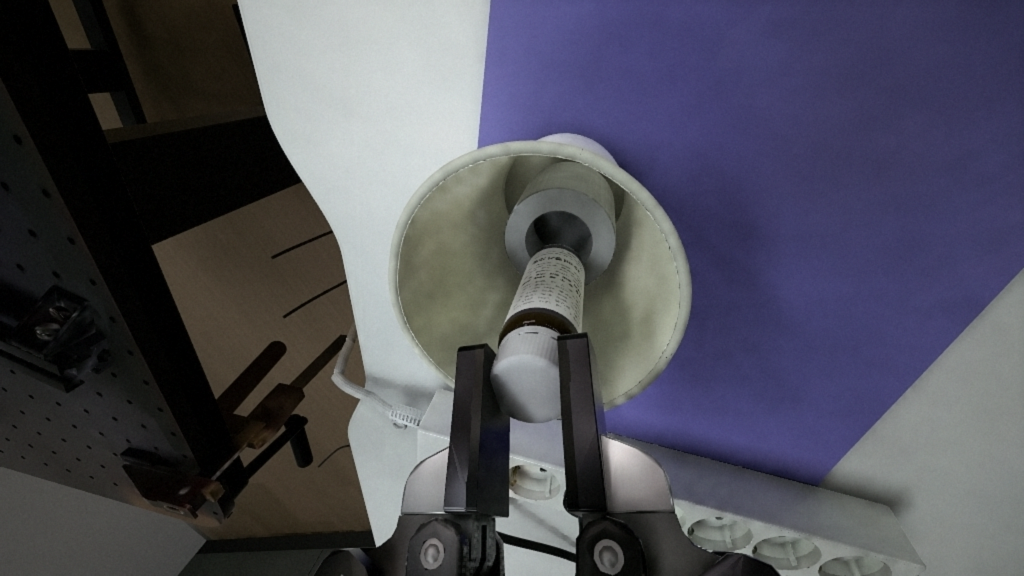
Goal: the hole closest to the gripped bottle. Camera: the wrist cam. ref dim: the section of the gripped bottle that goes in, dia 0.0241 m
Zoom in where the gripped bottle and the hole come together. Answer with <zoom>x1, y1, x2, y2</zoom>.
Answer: <zoom>360, 140, 700, 480</zoom>
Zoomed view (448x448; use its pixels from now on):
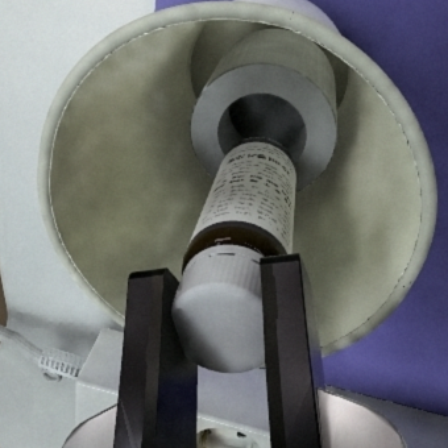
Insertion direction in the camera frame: [0.20, -0.50, 0.84]
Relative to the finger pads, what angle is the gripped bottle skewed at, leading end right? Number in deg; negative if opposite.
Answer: 1
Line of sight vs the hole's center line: 24°
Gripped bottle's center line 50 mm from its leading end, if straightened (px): (236, 266)
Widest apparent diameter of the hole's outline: 89 px
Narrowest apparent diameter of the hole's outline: 82 px
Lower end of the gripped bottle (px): (258, 170)
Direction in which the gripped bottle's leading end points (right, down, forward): [0.19, -0.42, 0.89]
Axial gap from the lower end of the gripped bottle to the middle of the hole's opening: 3.2 mm
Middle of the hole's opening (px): (261, 136)
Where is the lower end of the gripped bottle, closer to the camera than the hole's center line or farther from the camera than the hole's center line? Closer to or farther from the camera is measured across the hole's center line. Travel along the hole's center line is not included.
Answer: Farther
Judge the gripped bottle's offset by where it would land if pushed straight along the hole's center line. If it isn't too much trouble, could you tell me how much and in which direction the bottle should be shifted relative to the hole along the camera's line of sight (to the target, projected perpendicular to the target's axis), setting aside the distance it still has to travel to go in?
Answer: 10.6 mm toward the camera
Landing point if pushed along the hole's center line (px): (259, 166)
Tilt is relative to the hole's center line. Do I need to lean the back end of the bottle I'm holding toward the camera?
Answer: No.
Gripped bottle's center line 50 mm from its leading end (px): (239, 250)
